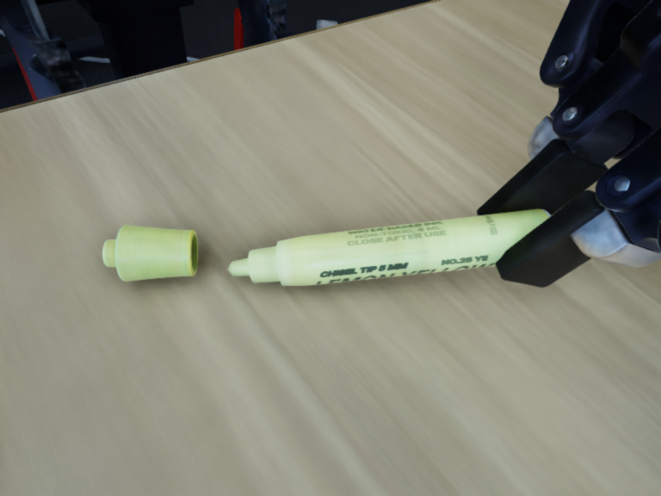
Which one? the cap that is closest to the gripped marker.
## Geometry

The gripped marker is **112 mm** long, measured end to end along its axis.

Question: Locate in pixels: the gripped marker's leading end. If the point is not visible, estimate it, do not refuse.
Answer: (227,269)
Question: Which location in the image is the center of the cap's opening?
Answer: (194,253)
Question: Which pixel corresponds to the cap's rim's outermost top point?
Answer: (194,234)
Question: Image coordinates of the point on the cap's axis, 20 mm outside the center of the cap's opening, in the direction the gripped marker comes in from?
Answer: (253,252)
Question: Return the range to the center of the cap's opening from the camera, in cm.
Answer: 14.5 cm
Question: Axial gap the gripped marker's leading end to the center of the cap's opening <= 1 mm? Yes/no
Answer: no
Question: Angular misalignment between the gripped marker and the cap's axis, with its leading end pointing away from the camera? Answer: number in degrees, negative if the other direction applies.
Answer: 12
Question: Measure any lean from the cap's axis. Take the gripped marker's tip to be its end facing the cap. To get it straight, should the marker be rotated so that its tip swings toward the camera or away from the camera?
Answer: Toward the camera
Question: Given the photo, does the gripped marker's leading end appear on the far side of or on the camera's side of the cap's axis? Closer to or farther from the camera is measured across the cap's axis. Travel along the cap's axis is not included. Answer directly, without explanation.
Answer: far side
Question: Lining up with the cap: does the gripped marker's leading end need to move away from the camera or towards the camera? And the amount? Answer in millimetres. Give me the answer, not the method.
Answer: towards, 4.3 mm
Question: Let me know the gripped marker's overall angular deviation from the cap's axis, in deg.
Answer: 13°
